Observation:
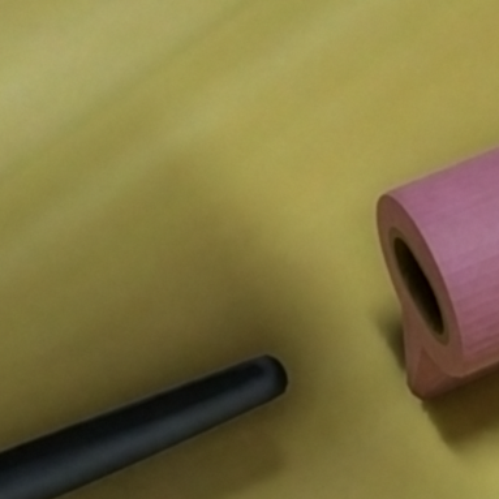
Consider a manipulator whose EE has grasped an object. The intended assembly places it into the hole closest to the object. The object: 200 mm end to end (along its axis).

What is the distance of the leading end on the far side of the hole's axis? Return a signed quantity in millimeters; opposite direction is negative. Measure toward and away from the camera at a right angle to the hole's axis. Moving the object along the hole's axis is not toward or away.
-0.1
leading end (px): (285, 369)
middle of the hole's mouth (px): (418, 285)
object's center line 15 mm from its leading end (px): (128, 431)
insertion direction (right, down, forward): [0.91, -0.38, 0.15]
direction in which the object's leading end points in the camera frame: [0.92, -0.36, 0.16]
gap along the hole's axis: 14.2 mm
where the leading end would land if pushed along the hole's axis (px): (428, 310)
